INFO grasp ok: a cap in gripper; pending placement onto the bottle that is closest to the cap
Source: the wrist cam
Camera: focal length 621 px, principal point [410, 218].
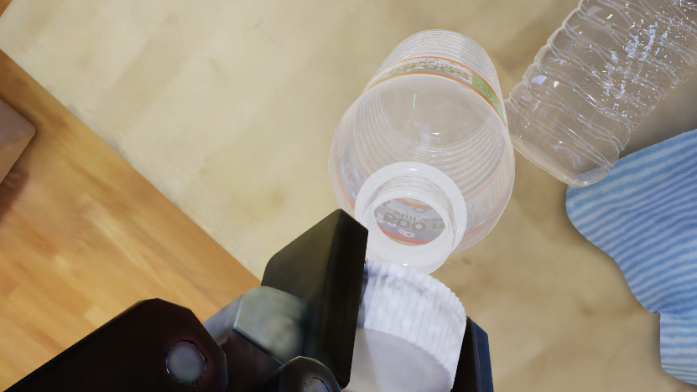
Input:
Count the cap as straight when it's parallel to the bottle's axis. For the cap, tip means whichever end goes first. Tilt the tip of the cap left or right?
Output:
Left
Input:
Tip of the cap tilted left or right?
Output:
Right
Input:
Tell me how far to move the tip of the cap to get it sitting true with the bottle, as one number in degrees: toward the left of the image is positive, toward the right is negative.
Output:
2°
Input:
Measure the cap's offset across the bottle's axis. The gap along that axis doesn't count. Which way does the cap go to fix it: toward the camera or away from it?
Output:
Away from the camera, 3.4 mm.
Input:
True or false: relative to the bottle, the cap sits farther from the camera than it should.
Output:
False
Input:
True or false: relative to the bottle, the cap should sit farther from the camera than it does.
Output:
True
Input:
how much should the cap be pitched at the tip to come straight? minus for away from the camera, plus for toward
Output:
-26°
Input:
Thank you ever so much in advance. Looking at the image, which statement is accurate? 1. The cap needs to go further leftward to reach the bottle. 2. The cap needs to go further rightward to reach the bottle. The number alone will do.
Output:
1
